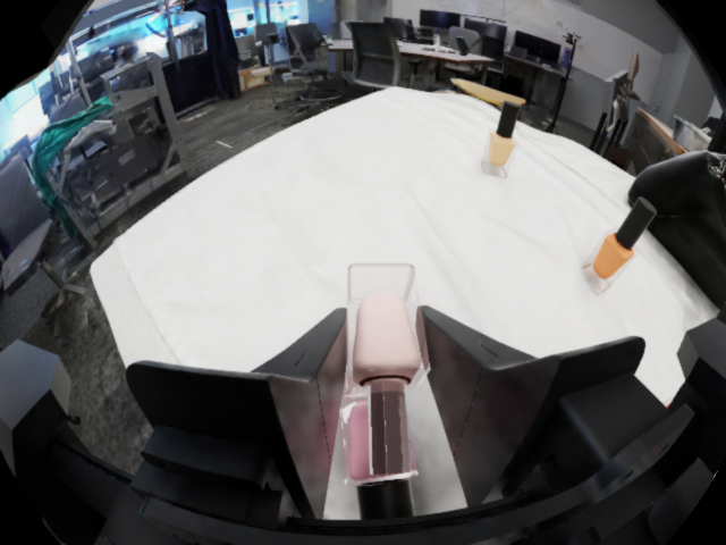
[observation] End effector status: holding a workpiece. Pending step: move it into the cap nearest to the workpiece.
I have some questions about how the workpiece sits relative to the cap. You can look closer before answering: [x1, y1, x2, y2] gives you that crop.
[330, 330, 520, 520]
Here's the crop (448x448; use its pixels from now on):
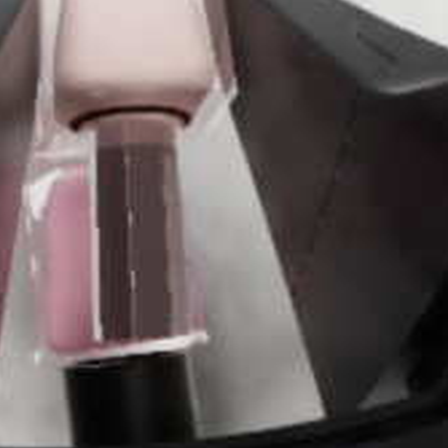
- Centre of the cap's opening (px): [124, 358]
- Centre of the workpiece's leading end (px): [141, 338]
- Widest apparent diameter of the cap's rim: 107 px
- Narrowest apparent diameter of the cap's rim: 6 px
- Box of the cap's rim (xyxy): [71, 350, 177, 365]
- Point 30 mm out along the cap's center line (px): [98, 157]
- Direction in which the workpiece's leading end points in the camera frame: [0.02, 0.77, -0.63]
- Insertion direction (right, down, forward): [0.11, 0.77, -0.63]
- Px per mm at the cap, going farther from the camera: 0.5
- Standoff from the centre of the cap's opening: 2.5 mm
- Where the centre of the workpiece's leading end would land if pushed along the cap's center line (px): [143, 356]
